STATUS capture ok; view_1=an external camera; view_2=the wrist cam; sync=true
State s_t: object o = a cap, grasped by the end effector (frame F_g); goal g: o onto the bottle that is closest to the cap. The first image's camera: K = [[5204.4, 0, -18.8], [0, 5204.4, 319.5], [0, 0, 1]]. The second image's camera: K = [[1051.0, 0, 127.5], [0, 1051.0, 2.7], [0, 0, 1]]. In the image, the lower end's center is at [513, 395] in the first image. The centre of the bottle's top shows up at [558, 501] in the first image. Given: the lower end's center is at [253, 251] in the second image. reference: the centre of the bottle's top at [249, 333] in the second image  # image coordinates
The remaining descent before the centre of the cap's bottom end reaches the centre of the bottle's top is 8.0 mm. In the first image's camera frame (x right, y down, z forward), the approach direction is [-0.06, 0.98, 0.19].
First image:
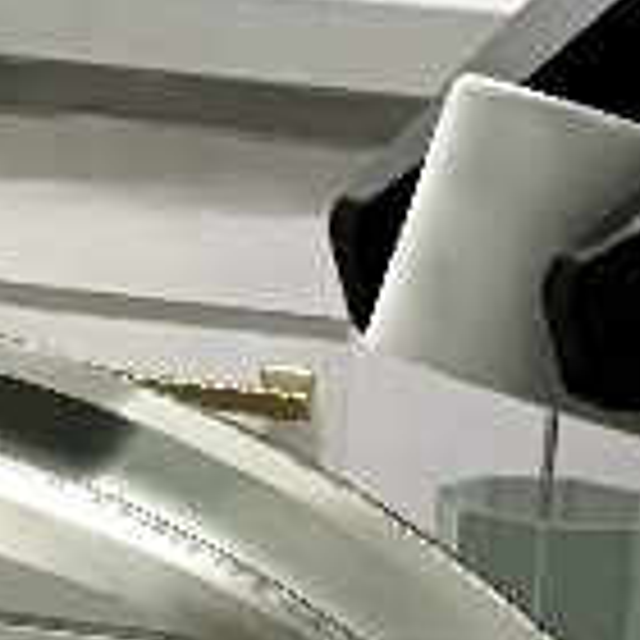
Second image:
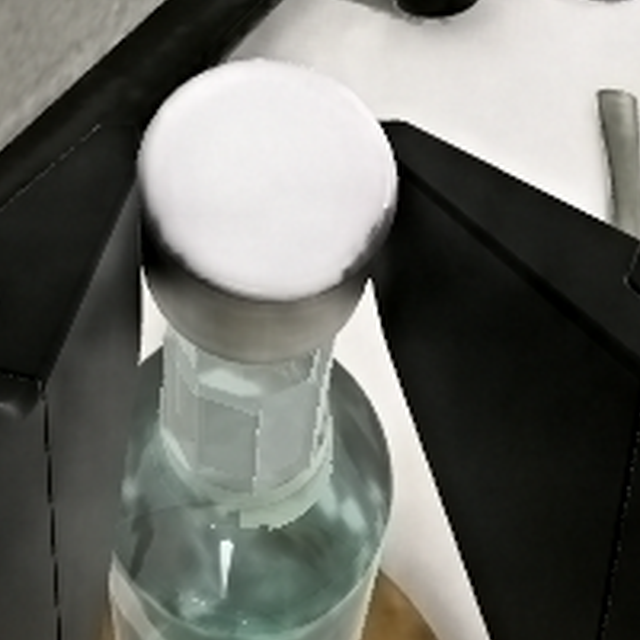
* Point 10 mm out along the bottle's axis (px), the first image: [570, 367]
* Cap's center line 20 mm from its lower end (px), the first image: [599, 133]
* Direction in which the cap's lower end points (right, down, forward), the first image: [-0.31, 0.95, 0.03]
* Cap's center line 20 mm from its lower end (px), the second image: [265, 174]
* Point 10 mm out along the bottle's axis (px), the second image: [252, 278]
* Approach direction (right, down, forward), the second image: [0.05, 0.75, 0.66]
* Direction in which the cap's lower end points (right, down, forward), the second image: [0.05, 0.53, 0.85]
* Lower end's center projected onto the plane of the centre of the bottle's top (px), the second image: [251, 295]
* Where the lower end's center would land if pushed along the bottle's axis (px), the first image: [503, 503]
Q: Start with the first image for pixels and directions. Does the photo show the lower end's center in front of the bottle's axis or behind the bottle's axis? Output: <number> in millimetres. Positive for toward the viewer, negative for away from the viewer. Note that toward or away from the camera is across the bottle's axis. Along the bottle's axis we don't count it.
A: 2
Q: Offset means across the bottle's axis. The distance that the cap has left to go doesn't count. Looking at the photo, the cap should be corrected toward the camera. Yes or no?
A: No
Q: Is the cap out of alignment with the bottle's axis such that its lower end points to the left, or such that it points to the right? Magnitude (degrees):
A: Left, 13°
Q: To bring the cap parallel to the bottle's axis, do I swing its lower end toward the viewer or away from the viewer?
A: Away
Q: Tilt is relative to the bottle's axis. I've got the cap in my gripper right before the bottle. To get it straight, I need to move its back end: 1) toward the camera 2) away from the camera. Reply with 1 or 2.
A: 1
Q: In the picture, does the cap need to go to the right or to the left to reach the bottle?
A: It needs to go to the right.
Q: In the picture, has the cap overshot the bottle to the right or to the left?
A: It has overshot to the left.
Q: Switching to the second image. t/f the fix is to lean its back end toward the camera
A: false
